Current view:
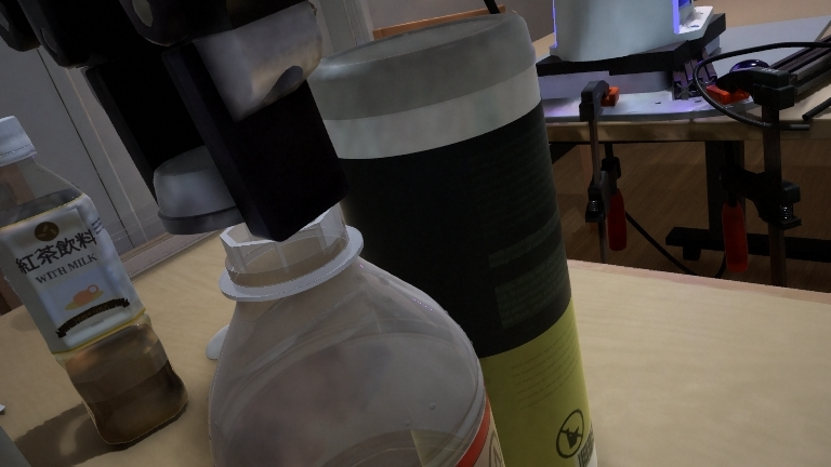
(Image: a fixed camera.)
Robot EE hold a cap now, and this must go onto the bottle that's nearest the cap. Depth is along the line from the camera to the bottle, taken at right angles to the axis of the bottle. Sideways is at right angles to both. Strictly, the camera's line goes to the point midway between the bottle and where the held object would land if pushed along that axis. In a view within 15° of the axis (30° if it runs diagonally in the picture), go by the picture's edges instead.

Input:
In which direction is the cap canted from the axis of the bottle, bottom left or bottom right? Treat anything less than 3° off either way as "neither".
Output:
neither
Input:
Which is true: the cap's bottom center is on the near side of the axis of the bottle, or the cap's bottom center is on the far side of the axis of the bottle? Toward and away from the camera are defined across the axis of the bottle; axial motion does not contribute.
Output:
Far side
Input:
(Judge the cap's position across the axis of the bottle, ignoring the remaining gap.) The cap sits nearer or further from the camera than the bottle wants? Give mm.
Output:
Further, 6.9 mm.
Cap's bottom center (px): (235, 204)
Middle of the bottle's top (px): (277, 218)
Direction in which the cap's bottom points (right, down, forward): [0.22, 0.89, 0.39]
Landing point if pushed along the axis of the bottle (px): (241, 220)
